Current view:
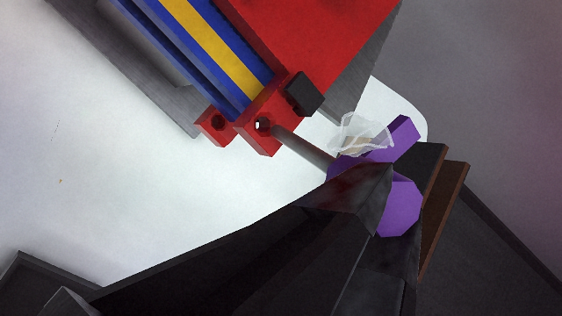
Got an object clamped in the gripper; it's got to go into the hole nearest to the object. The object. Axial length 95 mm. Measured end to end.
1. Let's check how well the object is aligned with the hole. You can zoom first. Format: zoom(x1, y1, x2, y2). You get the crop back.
zoom(240, 90, 340, 190)
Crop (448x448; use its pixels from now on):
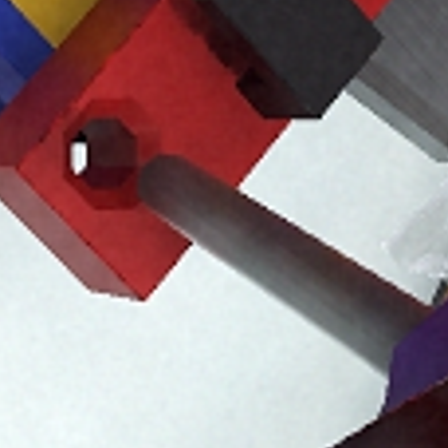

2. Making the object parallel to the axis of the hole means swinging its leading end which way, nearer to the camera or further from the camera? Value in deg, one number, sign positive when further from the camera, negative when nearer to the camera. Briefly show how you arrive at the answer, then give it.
Leading end at (149, 172)
50 mm back along its center line: (363, 314)
If it were straight, that would be at (439, 193)
The difference has a component of 57.5 px nearer to the camera
At about 10.14 px/mm, that's 57.5 / 10.14 = 5.7 mm
Its tail end leans asin(5.7 / 50) = 7° that way, so its leading end points further from the camera
So: -7

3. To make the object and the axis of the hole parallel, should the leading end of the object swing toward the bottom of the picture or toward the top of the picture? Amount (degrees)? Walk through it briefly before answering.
Leading end at (149, 172)
50 mm back along its center line: (363, 314)
If it were straight, that would be at (439, 193)
The difference has a component of 124.8 px toward the bottom of the picture
At about 12.53 px/mm, that's 124.8 / 12.53 = 10.0 mm
Its tail end leans asin(10.0 / 50) = 12° that way, so its leading end points toward the top of the picture
So: 12° down

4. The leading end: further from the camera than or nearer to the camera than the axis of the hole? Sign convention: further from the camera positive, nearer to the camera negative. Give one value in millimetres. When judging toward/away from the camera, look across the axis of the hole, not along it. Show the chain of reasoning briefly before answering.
Leading end at (149, 172), hole at (113, 153)
Gap along the axis ≈ 0.6 mm
Pushed straight in, it lands at (146, 172)
Its miss has a component of 33.9 px further from the camera
Scale that way ≈ 8.57 px/mm
Offset = 33.9 / 8.57 = 4.0 mm
So: +4.0
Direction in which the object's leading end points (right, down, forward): [-0.36, -0.29, 0.89]
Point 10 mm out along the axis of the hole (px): (159, 156)
